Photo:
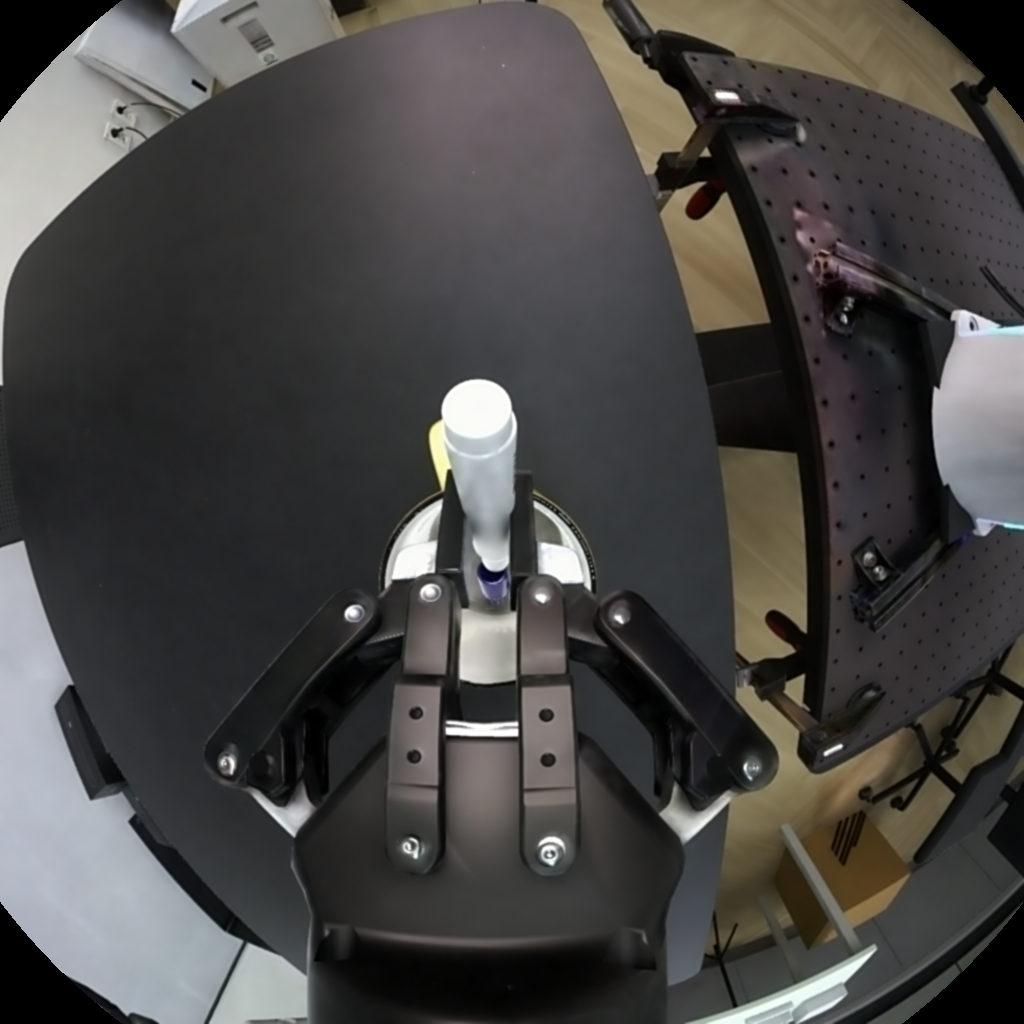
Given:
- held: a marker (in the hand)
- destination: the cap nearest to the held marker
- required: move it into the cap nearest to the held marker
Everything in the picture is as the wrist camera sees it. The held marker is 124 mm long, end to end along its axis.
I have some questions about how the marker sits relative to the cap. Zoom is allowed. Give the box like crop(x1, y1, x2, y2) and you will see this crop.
crop(440, 500, 610, 670)
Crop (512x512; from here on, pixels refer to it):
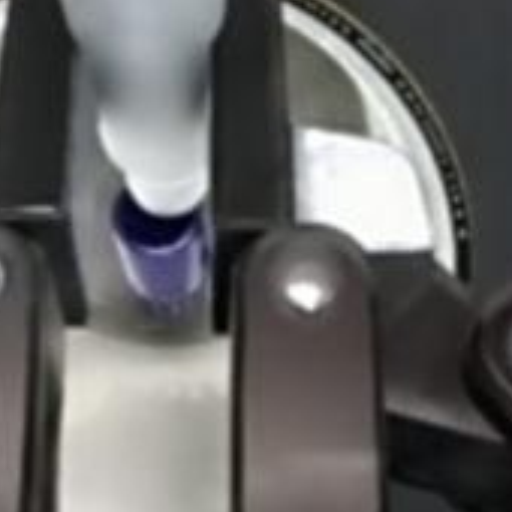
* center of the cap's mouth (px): (156, 214)
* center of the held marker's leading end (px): (168, 175)
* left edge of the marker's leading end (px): (127, 182)
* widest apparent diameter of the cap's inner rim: 76 px
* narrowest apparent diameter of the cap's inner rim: 69 px
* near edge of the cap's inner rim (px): (161, 249)
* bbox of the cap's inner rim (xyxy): [119, 180, 193, 249]
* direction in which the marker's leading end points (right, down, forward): [-0.01, 0.32, 0.95]
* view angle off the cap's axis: 22°
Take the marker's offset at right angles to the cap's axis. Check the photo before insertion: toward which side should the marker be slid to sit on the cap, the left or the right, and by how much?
The left, 2.9 mm
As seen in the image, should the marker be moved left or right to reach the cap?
Left
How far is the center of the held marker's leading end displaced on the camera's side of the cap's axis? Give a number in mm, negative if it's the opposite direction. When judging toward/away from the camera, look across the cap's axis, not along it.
+10.2
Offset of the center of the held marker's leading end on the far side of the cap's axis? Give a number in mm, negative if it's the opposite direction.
-10.2
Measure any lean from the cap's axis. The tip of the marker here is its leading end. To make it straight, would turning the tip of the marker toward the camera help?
Yes
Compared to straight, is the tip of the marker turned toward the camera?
No
